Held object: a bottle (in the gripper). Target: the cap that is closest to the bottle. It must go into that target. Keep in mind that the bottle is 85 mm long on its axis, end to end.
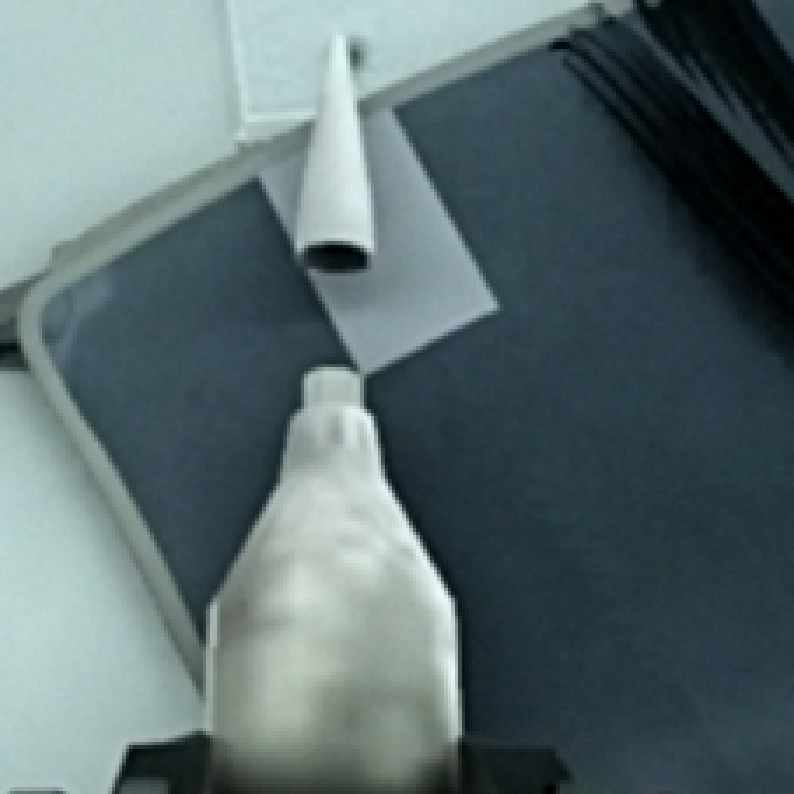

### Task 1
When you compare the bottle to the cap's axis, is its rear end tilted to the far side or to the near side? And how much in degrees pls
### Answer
8 degrees to the near side
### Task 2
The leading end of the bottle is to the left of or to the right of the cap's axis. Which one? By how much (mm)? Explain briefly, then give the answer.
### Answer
Leading end at (332, 381), cap at (335, 258)
Gap along the axis ≈ 26.1 mm
Pushed straight in, it lands at (333, 258)
Its miss has a component of 1.2 px left
Scale that way ≈ 5.02 px/mm
Offset = 1.2 / 5.02 = 0.2 mm
Answer: 0.2 mm left
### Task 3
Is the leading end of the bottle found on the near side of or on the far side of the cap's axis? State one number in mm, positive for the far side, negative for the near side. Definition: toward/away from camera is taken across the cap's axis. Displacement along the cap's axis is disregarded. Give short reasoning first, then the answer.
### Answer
Leading end at (332, 381), cap at (335, 258)
Gap along the axis ≈ 26.1 mm
Pushed straight in, it lands at (333, 258)
Its miss has a component of 0.1 px to the far side
Scale that way ≈ 2.2 px/mm
Offset = 0.1 / 2.2 = 0.0 mm
Answer: 0.0
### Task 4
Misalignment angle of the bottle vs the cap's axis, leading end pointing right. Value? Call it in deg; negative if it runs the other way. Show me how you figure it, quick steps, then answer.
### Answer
Leading end at (332, 381)
50 mm back along its center line: (332, 630)
If it were straight, that would be at (329, 639)
The difference has a component of 2.3 px right
At about 5.58 px/mm, that's 2.3 / 5.58 = 0.4 mm
Its rear end leans asin(0.4 / 50) = 0° that way
Answer: 0
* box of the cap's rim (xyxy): [301, 243, 368, 273]
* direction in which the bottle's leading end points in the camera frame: [0.03, -0.90, 0.43]
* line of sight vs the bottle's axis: 61 degrees
